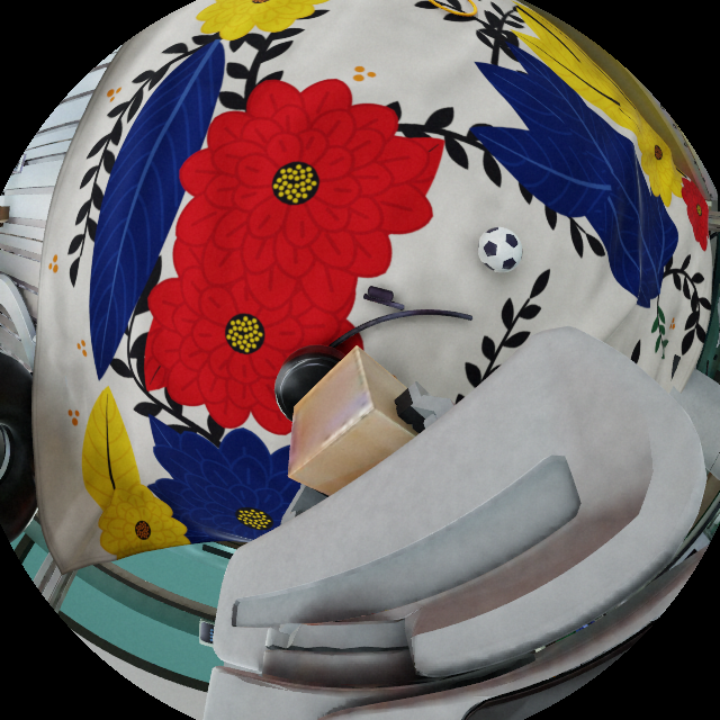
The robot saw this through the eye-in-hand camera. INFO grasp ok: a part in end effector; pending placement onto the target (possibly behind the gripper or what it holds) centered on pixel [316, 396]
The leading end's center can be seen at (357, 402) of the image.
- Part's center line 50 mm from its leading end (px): (368, 460)
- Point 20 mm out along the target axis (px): (314, 411)
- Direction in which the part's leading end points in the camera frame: [-0.13, -0.48, 0.87]
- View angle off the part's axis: 38°
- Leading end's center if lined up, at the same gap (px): (315, 405)
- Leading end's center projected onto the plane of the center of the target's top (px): (355, 393)
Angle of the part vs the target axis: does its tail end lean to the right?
Yes
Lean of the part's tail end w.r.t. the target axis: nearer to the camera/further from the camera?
Further
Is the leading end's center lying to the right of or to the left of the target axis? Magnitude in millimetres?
Right, 27.4 mm
